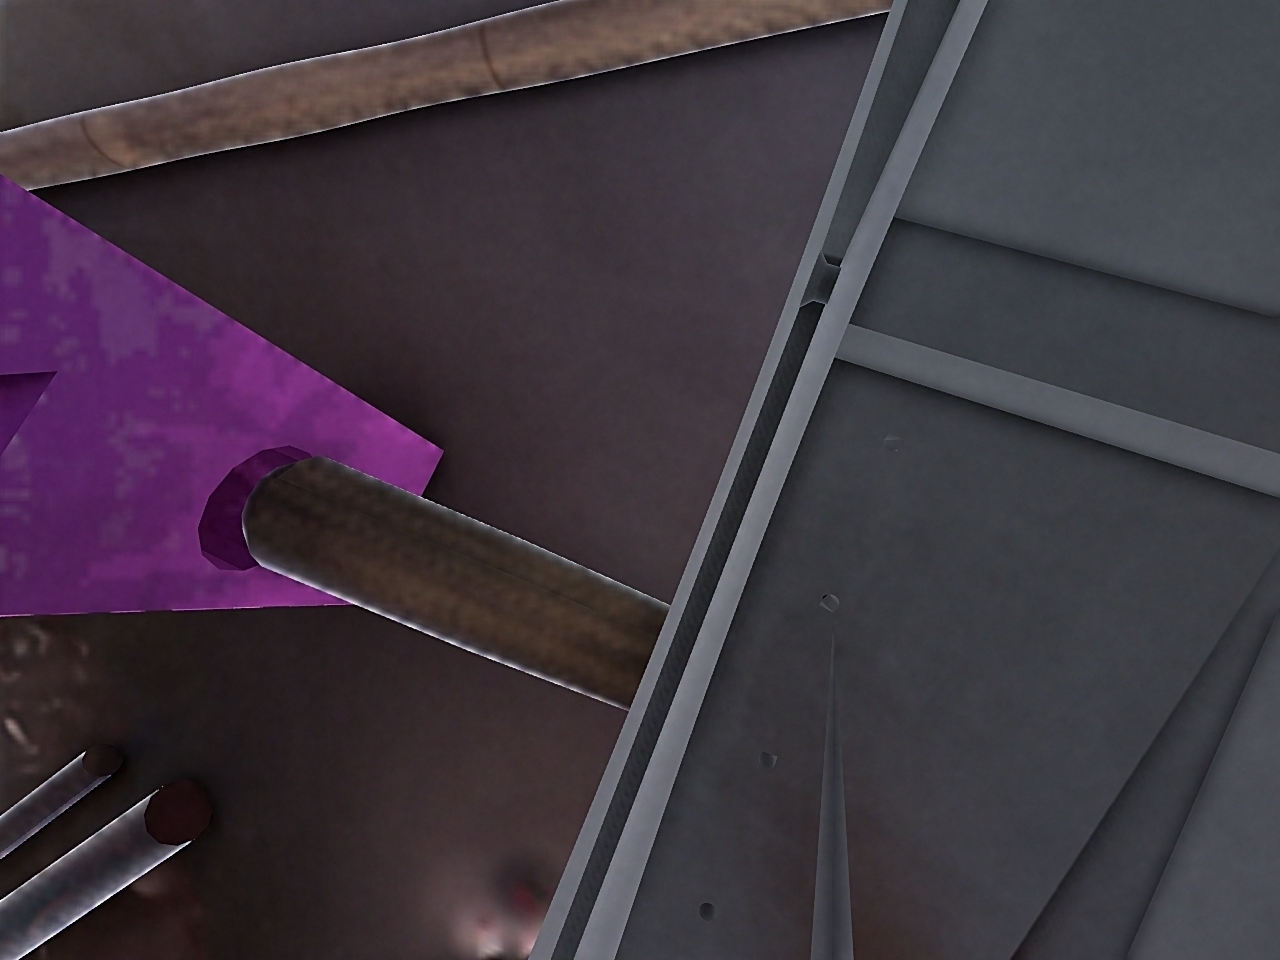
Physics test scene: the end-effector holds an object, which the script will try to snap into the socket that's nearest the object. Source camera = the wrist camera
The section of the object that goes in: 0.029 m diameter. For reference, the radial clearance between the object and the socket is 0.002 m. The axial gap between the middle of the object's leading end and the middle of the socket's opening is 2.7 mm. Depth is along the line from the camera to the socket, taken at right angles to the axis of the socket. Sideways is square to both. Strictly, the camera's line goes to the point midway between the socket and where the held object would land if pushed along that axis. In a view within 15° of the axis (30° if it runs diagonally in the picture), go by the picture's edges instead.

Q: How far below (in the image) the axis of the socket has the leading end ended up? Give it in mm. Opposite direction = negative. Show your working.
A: Leading end at (277, 502), socket at (266, 508)
Gap along the axis ≈ 2.7 mm
Pushed straight in, it lands at (268, 497)
Its miss has a component of 10.6 px toward the top of the picture
Scale that way ≈ 4.42 px/mm
Offset = 10.6 / 4.42 = 2.4 mm
Answer: -2.4

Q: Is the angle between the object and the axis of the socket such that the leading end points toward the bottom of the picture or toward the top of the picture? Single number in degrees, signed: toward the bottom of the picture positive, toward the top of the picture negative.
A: +2

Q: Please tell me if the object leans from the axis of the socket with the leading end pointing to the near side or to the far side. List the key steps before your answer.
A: If it were straight, the object would be seen about 52° from end-on
It's seen about 57° from end-on
Its rear end leans 57 - 52 = 5° to the far side, so its leading end points to the near side
Answer: near side

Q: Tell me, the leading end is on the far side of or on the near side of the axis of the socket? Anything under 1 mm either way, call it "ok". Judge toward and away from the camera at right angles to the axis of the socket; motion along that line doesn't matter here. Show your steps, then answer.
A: Leading end at (277, 502), socket at (266, 508)
Gap along the axis ≈ 2.7 mm
Pushed straight in, it lands at (268, 497)
Its miss has a component of 5.0 px to the near side
Scale that way ≈ 2.98 px/mm
Offset = 5.0 / 2.98 = 1.7 mm
Answer: near side

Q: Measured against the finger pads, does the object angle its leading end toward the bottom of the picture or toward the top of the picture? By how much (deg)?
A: 1° up
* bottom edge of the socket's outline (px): (222, 570)
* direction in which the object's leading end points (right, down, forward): [-0.93, -0.37, 0.05]
